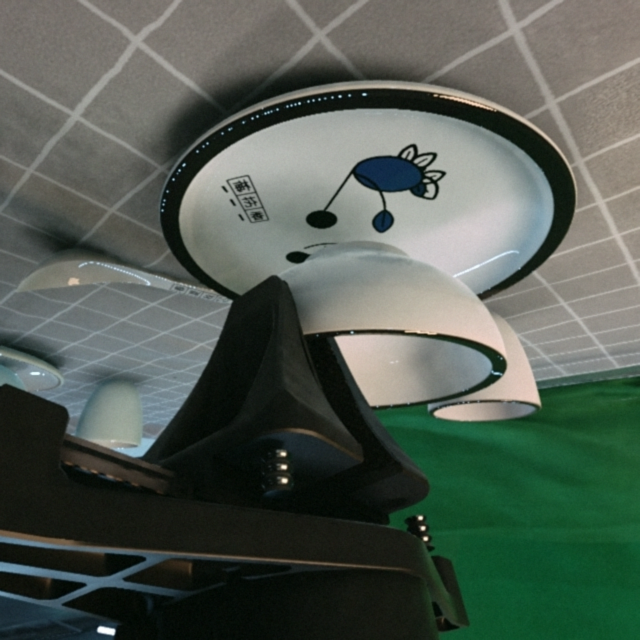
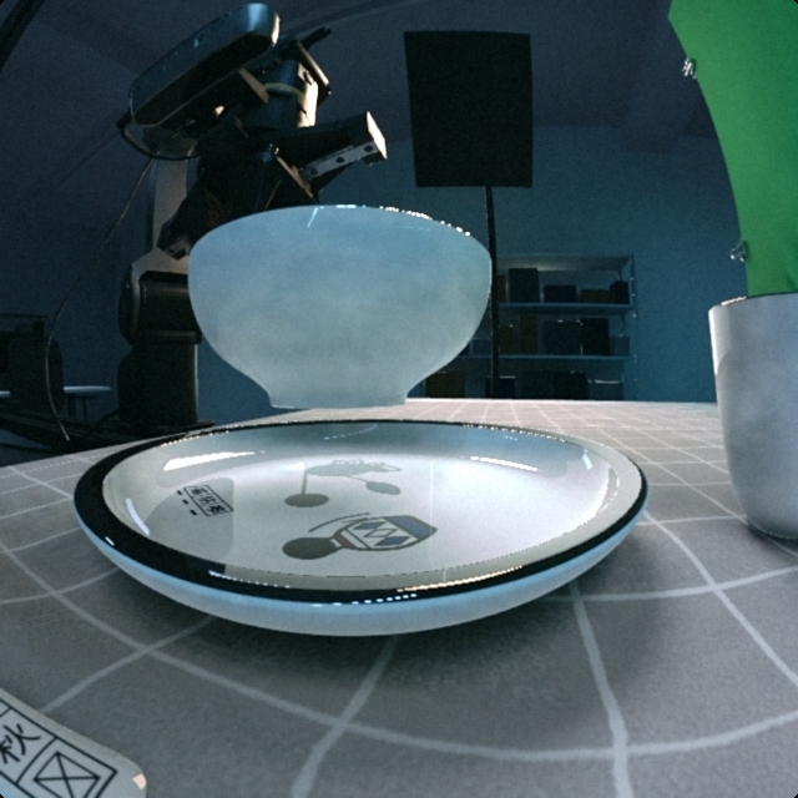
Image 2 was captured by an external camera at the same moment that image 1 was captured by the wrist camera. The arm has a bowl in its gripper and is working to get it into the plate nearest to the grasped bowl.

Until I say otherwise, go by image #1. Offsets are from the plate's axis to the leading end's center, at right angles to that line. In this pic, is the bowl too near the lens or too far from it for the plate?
Too near
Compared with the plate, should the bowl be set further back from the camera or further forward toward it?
Further back
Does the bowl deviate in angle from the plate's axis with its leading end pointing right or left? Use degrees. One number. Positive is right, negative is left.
-1
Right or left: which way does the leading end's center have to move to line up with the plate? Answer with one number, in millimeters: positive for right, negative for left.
+0.9
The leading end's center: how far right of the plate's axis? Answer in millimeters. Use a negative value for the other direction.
-0.9
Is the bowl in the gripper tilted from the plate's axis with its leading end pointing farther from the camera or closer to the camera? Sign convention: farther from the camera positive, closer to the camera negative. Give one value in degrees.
+1
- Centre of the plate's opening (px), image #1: (358, 253)
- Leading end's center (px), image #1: (356, 270)
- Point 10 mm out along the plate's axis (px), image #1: (358, 271)
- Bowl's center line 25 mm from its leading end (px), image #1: (359, 320)
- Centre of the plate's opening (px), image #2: (356, 450)
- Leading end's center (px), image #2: (337, 404)
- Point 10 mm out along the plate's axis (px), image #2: (356, 422)
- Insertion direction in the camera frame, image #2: [0.00, 1.00, 0.07]
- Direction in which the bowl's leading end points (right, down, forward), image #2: [-0.01, 1.00, 0.04]
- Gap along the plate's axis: 15.7 mm
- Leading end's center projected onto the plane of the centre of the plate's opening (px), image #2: (338, 445)
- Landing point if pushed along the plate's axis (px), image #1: (356, 240)
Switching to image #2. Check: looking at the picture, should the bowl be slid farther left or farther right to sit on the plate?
Farther right
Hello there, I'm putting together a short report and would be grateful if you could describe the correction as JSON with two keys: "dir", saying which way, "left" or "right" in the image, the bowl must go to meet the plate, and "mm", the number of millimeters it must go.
{"dir": "right", "mm": 6.7}
